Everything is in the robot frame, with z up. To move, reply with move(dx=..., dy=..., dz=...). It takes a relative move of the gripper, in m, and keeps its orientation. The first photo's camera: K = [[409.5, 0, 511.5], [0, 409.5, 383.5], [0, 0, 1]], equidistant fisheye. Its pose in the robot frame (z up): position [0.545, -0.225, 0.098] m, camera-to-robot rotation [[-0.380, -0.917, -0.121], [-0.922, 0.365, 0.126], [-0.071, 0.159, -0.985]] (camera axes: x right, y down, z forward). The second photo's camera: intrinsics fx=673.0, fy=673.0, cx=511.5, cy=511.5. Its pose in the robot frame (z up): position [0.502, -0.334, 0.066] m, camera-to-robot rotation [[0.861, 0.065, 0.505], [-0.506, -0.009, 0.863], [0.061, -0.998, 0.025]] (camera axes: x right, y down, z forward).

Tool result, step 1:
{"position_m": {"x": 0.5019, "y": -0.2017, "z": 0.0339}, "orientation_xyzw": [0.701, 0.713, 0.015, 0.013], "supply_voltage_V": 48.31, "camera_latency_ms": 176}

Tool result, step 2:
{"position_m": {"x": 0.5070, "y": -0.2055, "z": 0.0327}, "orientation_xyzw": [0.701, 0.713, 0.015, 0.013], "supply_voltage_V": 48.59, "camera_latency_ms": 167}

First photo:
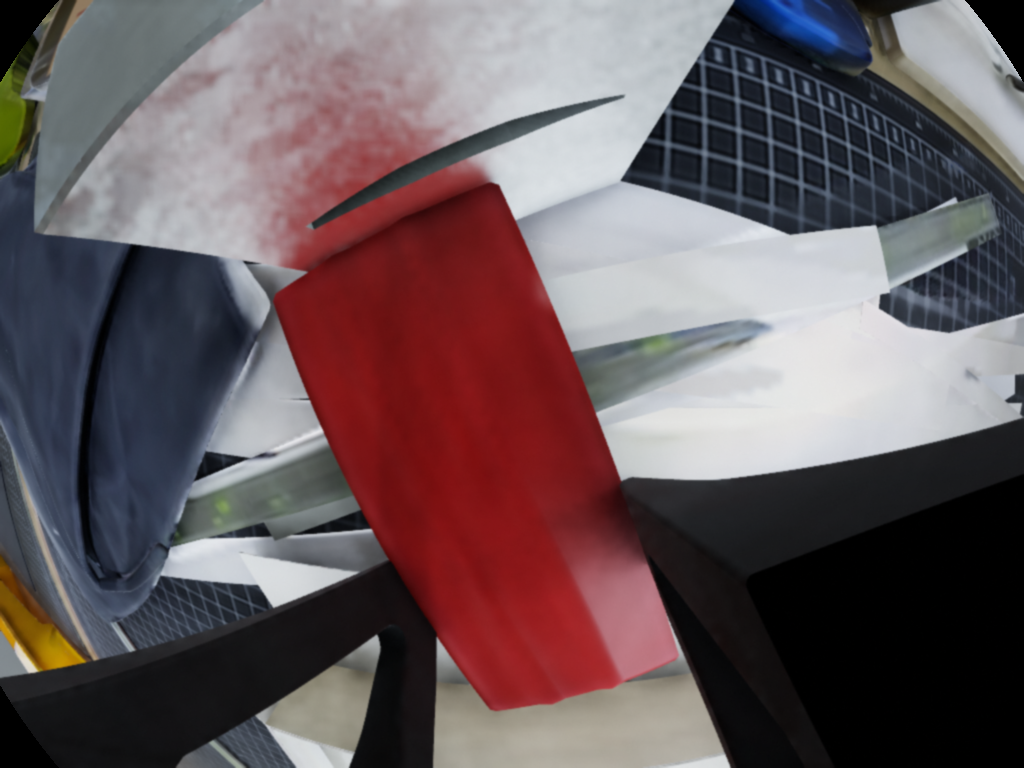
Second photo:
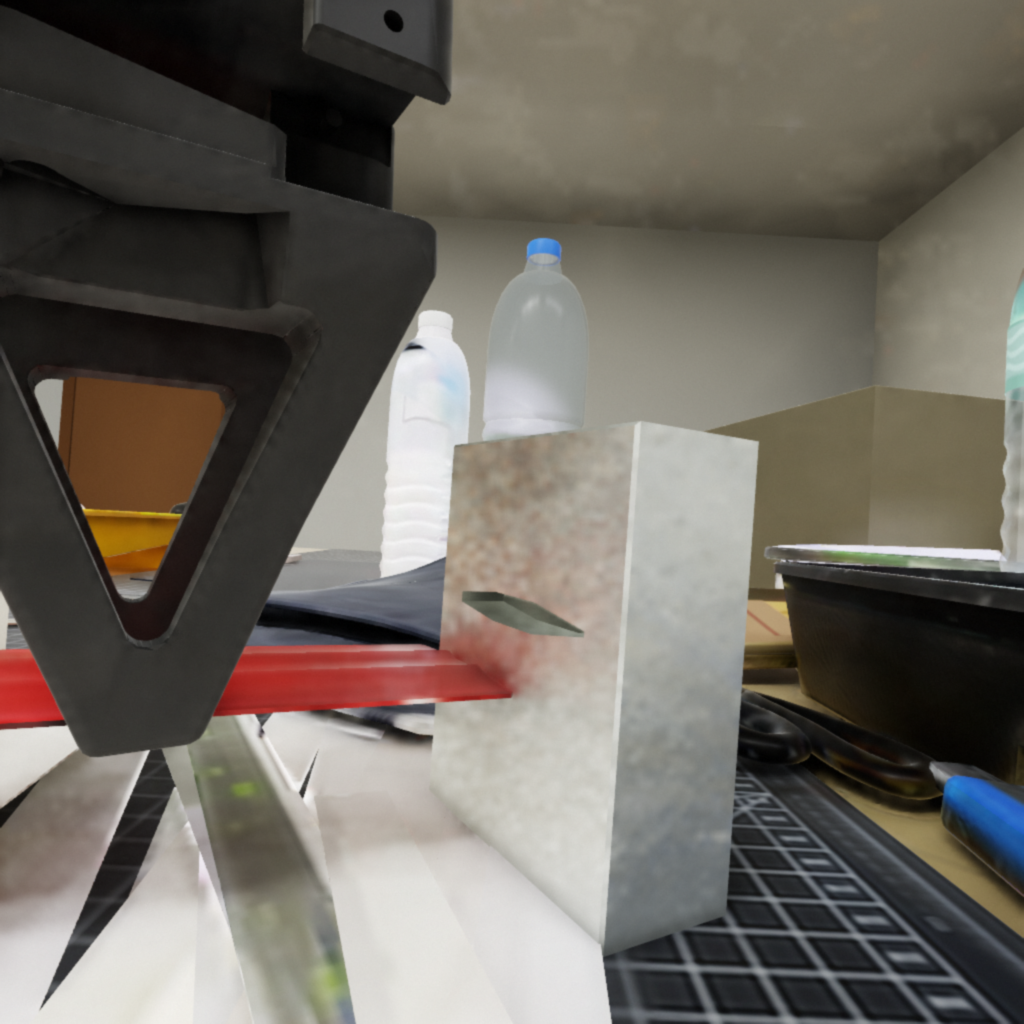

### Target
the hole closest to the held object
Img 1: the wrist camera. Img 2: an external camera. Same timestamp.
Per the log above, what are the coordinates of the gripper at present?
{"x": 0.5070, "y": -0.2055, "z": 0.0327}
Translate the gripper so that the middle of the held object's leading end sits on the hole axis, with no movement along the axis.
move(dx=0.0000, dy=-0.0190, dz=0.0145)
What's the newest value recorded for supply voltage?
48.59 V
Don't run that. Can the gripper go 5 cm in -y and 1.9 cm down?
move(dx=0.0000, dy=-0.0500, dz=-0.0190)
